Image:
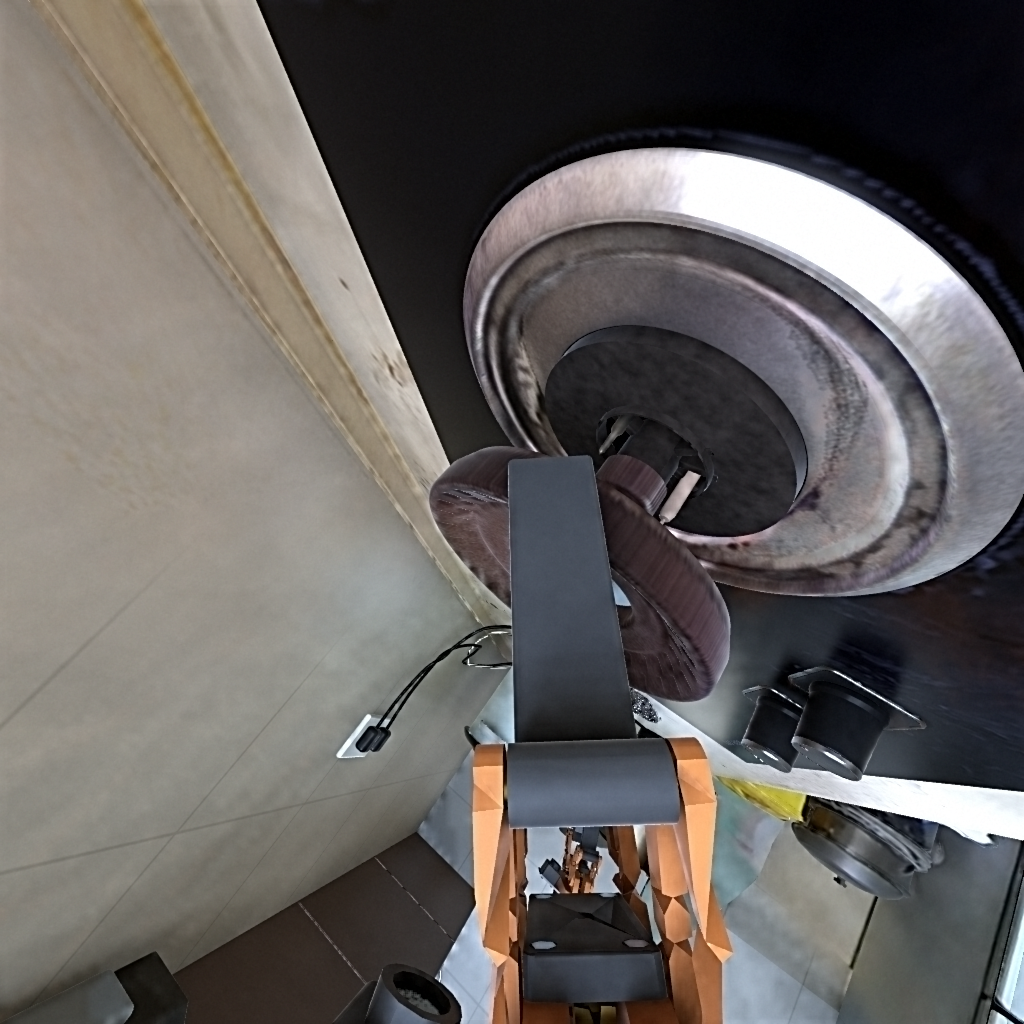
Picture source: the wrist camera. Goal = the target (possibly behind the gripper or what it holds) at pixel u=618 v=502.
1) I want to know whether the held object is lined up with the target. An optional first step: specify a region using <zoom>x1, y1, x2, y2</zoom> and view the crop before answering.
<zoom>310, 280, 750, 720</zoom>
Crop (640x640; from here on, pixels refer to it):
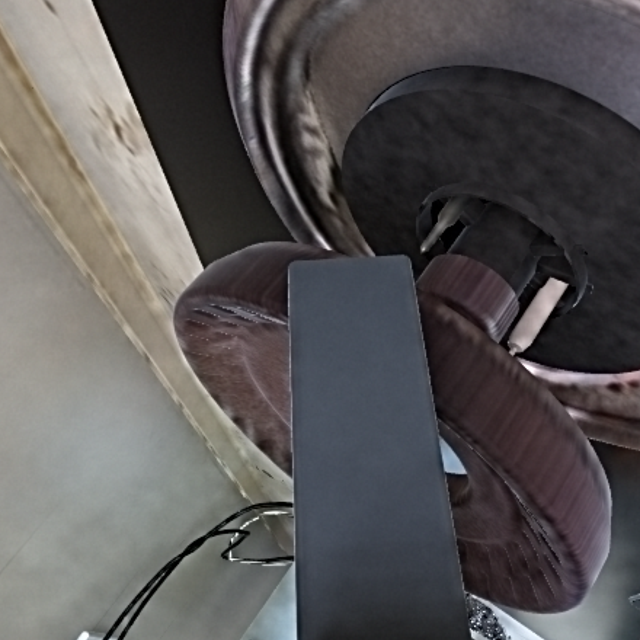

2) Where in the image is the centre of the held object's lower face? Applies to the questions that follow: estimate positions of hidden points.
x=391, y=407

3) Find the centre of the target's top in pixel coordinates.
x=449, y=323

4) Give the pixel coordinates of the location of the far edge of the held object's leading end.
x=354, y=459

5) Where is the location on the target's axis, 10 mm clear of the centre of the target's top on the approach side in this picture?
x=430, y=349

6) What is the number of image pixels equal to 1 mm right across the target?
3.6

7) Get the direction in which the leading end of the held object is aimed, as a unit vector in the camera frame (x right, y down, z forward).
[0.60, -0.71, 0.37]

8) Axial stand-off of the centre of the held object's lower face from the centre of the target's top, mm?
30.1 mm

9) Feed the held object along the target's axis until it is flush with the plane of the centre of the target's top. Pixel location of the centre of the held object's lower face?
x=449, y=323

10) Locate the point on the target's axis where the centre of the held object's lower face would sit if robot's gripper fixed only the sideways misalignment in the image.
x=391, y=406

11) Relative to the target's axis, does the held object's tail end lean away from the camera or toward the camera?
toward

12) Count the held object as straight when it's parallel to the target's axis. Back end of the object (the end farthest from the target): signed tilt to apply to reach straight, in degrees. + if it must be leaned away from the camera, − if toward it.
4°

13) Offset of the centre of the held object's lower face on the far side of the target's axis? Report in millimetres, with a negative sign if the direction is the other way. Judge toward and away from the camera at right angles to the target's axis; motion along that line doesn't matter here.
+0.2

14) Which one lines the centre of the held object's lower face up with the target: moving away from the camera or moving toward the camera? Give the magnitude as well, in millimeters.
0.2 mm toward

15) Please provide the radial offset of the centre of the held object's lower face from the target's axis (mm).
0.2
